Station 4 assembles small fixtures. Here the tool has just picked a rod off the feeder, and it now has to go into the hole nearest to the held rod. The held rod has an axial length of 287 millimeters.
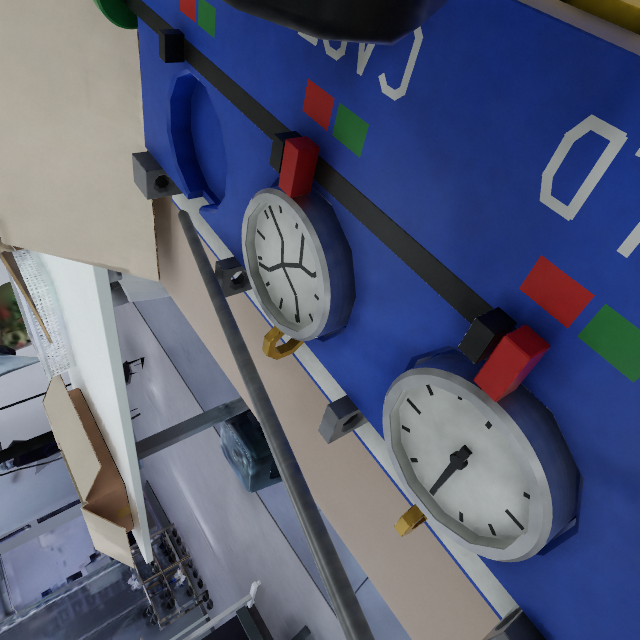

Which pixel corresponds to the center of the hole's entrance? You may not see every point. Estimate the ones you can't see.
(163, 183)

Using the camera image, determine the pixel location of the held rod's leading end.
(181, 211)

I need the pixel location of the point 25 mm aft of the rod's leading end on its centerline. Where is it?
(192, 236)

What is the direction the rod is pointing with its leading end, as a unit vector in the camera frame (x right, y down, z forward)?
[-0.38, -0.59, 0.71]

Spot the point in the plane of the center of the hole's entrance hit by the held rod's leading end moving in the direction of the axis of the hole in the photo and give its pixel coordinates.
(170, 196)

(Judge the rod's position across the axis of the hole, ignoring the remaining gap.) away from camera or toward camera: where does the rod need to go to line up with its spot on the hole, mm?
toward camera, 8.1 mm

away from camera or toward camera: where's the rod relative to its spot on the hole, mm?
away from camera, 8.1 mm

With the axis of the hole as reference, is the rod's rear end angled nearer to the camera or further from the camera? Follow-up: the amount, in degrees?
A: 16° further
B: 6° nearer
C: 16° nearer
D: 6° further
C

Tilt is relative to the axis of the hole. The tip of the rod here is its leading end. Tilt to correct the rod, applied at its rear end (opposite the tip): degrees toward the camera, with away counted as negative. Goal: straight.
-16°

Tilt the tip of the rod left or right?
Left

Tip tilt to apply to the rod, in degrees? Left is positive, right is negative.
+7°
